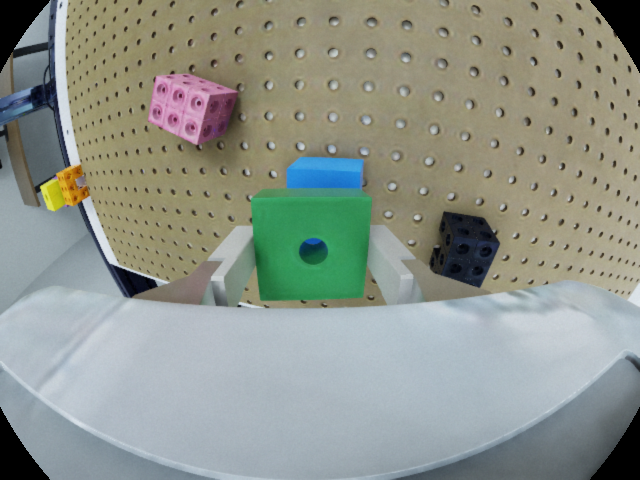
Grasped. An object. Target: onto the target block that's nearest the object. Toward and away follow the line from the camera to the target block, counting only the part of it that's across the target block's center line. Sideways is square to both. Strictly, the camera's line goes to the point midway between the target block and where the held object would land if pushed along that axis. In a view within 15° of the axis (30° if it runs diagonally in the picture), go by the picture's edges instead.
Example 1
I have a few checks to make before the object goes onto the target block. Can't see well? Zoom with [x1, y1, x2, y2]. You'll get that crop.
[230, 130, 410, 310]
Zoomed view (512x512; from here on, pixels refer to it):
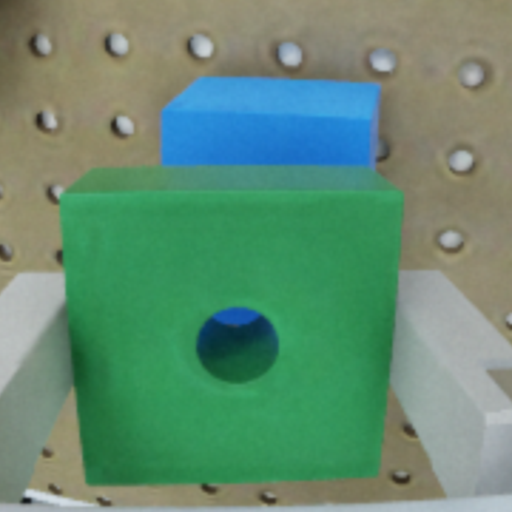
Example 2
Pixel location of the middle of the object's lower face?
(230, 297)
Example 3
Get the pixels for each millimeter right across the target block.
3.9
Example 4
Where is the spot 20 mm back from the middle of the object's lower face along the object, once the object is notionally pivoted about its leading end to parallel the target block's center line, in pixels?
(205, 348)
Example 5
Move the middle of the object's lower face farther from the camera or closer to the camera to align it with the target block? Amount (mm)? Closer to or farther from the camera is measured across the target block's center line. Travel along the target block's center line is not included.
4 mm closer
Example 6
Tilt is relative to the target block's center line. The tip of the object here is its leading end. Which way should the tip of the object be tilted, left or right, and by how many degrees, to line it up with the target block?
Right, 8 degrees
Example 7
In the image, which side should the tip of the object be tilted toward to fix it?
Right
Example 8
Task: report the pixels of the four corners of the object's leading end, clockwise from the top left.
(89, 167), (370, 165), (356, 412), (106, 415)
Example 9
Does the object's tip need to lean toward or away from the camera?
It needs to lean toward the camera.
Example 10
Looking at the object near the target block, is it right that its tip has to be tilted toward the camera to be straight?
Yes
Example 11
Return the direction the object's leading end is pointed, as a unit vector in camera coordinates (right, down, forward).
[-0.04, -0.34, 0.94]
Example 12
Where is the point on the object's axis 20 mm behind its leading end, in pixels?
(231, 329)
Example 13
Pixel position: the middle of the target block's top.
(255, 229)
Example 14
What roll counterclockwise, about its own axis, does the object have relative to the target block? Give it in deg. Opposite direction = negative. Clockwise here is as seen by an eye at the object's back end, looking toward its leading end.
0
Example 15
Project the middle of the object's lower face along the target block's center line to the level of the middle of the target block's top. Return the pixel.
(256, 245)
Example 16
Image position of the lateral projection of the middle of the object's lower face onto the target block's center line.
(230, 279)
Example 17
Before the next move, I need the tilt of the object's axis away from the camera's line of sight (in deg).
19
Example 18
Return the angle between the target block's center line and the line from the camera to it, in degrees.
30
